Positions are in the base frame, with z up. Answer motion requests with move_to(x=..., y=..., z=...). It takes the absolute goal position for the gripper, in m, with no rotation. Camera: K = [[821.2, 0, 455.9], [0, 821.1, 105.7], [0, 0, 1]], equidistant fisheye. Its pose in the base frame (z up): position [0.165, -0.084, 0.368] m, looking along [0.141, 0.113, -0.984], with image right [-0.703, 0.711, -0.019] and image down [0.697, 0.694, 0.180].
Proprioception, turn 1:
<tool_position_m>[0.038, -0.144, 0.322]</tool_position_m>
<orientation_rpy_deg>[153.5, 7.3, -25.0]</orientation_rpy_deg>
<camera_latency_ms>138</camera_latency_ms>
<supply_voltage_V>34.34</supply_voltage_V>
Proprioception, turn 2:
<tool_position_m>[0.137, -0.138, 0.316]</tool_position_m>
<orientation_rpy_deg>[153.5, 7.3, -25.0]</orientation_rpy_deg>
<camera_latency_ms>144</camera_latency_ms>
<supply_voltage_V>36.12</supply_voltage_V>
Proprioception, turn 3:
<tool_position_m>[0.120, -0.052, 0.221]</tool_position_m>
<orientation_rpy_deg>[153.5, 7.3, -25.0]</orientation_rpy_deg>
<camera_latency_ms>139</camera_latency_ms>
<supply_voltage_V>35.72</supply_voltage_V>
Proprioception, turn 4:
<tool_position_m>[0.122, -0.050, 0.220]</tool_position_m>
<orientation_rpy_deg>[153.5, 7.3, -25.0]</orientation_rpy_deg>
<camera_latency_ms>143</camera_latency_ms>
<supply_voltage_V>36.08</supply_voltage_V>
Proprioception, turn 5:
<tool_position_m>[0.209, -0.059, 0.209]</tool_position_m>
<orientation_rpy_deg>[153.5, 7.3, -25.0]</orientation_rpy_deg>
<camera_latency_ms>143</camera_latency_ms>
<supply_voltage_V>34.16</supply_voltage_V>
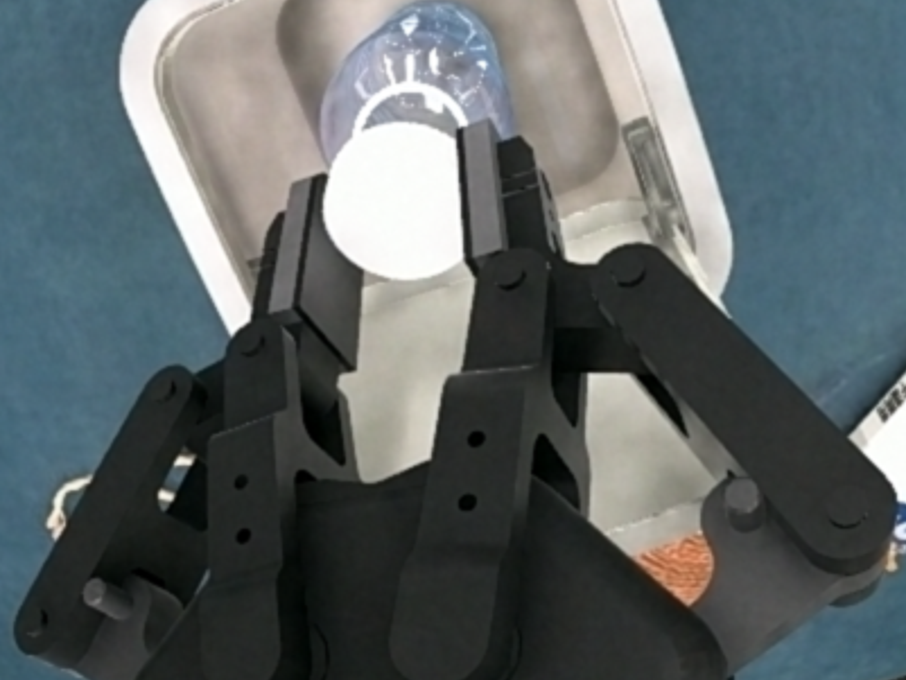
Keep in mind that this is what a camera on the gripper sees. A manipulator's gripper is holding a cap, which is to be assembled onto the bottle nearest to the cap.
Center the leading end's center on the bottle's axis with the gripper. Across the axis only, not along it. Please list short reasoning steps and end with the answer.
Now at [0.209, -0.059, 0.209]
Move by [0.001, -0.002, 0.000]
x: 0.209 + 0.001 = 0.210
y: -0.059 - 0.002 = -0.061
z: 0.209 + 0.000 = 0.209
Answer: move_to(x=0.210, y=-0.061, z=0.209)
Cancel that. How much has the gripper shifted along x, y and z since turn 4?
[0.087, -0.009, -0.011]
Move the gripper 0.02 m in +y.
move_to(x=0.209, y=-0.039, z=0.209)
